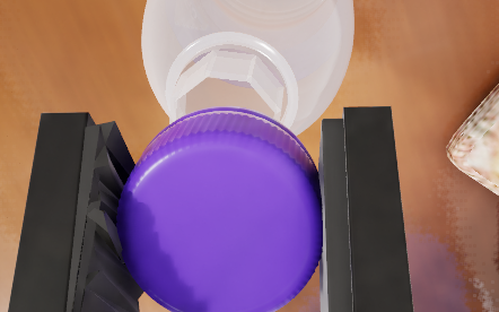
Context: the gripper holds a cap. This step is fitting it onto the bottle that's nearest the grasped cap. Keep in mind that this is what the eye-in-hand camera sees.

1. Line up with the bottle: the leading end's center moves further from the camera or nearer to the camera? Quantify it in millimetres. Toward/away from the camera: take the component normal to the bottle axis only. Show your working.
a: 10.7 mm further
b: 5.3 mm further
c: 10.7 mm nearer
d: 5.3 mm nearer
Leading end at (228, 194), bottle at (224, 124)
Gap along the axis ≈ 36.4 mm
Pushed straight on, it lands at (247, 106)
Its miss has a component of 23.0 px nearer to the camera
Scale that way ≈ 4.37 px/mm
Offset = 23.0 / 4.37 = 5.3 mm
So: b

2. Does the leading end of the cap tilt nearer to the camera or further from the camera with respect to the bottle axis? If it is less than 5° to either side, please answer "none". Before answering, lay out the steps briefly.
If it were straight, the cap would be seen about 31° from end-on
It's seen about 21° from end-on
Its tail end leans 31 - 21 = 10° nearer to the camera, so its leading end points further from the camera
So: further
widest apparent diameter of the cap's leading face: 184 px
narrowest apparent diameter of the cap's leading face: 171 px
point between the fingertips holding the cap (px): (225, 156)
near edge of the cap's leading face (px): (250, 107)
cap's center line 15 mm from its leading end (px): (221, 232)
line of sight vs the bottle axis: 25°
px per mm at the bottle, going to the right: 4.8
